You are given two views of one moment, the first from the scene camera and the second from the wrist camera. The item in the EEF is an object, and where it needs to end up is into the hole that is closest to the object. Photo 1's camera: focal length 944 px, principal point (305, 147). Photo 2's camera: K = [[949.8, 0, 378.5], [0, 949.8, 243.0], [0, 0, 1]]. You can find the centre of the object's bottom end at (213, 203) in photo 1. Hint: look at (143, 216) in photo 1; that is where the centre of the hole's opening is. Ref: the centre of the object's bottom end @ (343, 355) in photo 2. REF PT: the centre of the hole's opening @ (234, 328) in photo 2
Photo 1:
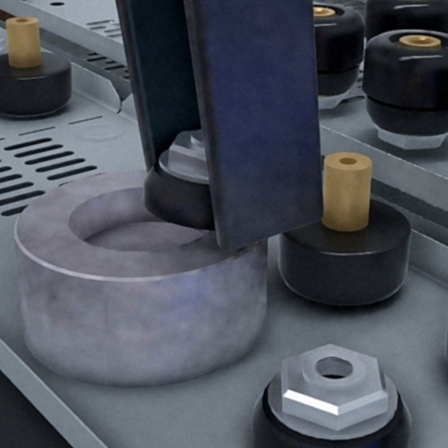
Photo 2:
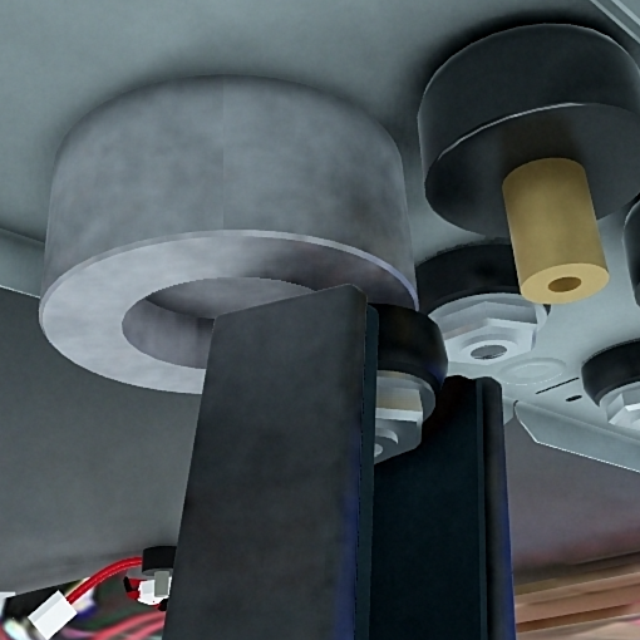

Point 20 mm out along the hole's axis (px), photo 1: (140, 131)
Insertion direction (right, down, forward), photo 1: [-0.03, 0.93, 0.37]
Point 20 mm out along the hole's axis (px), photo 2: (236, 461)
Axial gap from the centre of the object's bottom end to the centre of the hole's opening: 4.9 mm
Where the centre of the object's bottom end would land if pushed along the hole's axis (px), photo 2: (340, 325)
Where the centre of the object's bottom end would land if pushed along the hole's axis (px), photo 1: (213, 224)
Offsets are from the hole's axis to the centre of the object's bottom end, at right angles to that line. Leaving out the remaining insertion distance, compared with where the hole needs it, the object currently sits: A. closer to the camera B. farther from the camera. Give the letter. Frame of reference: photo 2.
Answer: B
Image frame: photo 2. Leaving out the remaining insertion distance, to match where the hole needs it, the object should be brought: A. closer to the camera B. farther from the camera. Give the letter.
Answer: A
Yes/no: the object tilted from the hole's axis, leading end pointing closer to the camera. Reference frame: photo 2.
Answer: No
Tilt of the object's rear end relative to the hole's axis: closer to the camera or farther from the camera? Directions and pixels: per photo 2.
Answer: Closer
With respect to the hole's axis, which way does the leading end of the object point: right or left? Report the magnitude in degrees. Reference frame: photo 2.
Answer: Left, 4°
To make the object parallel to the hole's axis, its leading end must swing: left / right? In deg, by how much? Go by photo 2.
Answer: Right, 4°
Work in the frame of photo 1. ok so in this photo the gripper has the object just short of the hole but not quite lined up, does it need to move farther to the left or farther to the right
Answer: farther to the left
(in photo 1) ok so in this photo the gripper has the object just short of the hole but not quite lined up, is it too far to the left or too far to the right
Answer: too far to the right
